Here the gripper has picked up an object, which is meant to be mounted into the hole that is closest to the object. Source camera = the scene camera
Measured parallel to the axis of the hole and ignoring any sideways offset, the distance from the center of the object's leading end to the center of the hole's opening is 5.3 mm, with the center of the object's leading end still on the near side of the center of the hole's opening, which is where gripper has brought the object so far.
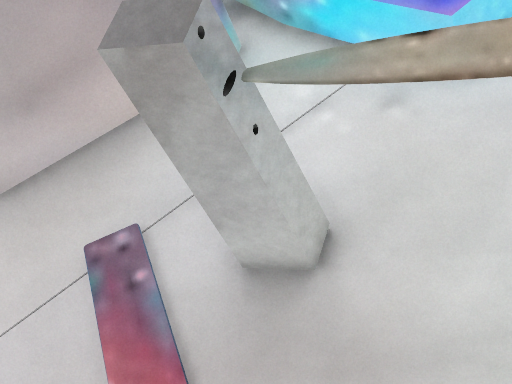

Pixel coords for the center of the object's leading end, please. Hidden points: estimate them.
x=242, y=75
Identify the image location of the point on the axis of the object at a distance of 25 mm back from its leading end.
x=311, y=68
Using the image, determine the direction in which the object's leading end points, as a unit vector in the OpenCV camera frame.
[-0.92, 0.05, 0.38]
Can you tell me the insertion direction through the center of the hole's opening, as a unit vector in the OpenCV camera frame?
[-0.88, 0.00, 0.47]
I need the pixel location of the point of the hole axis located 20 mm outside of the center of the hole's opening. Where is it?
x=281, y=80
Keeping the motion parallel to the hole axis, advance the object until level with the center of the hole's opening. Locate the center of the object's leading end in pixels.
x=229, y=76
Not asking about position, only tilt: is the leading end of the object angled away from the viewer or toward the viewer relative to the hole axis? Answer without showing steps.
toward
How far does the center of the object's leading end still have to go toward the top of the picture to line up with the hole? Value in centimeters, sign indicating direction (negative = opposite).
-0.24
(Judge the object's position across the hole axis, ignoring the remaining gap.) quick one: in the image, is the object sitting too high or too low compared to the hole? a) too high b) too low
a
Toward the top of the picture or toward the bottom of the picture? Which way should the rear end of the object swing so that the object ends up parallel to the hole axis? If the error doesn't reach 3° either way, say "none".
none
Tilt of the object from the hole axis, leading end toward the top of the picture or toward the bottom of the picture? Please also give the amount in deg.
2° down
